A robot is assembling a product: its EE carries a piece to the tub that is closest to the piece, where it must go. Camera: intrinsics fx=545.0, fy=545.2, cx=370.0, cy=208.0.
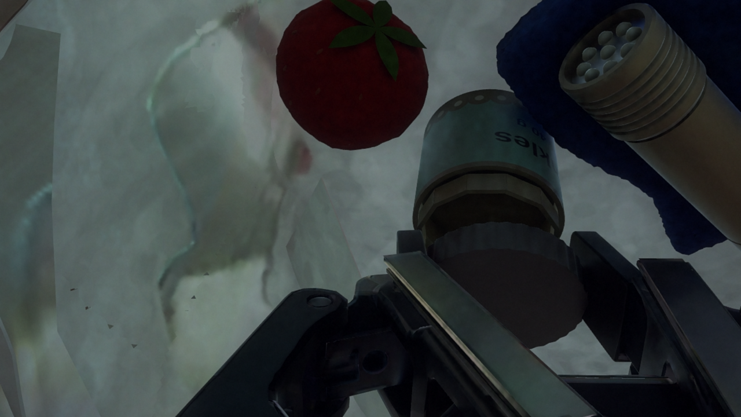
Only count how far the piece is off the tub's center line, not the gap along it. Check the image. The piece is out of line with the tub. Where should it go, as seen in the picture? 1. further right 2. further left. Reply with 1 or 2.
2
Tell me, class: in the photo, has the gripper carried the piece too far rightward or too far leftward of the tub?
It has carried it too far rightward.
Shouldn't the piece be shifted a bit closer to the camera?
Yes
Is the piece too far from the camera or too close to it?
Too far from the camera, by 7.2 mm.
